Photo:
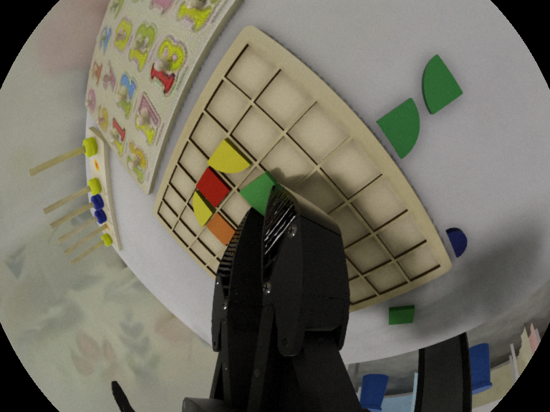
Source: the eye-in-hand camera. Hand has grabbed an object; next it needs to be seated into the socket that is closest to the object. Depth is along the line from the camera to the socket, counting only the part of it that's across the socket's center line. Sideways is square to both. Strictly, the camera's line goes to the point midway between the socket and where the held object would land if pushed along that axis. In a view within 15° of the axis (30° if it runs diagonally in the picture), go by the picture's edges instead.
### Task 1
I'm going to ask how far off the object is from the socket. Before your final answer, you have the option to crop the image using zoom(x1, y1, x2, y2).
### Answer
zoom(210, 110, 350, 250)
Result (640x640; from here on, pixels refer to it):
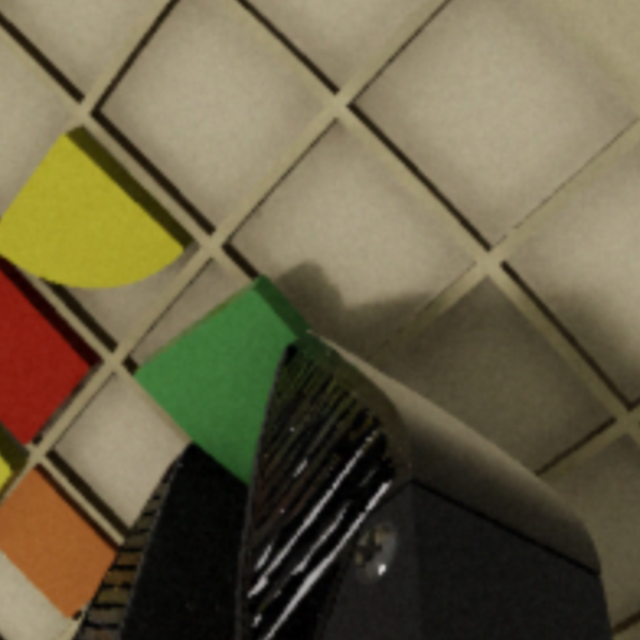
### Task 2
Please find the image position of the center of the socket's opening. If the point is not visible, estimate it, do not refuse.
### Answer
[222, 374]
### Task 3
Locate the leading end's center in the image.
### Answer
[258, 382]
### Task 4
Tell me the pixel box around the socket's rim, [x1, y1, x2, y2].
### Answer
[118, 255, 339, 481]
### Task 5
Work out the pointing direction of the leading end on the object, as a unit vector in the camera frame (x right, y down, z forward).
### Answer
[0.25, -0.59, 0.77]
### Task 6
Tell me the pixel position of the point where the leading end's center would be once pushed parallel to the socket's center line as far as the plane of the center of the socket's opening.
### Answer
[273, 367]
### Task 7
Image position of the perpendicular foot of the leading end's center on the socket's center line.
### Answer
[206, 388]
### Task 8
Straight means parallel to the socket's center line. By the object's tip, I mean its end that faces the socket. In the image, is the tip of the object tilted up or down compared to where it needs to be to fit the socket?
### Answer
up
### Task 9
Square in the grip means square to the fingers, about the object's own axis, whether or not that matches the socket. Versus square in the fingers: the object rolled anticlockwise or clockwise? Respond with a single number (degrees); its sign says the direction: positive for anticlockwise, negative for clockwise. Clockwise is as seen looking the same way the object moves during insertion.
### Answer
-10
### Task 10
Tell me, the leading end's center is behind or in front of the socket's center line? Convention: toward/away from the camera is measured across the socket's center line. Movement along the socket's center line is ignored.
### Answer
in front
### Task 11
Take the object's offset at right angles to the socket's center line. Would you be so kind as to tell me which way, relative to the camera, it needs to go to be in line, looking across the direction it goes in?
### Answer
Away from the camera
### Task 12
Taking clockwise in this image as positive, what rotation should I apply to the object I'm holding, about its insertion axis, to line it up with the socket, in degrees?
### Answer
-10°
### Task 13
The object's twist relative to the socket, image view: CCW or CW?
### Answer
CW
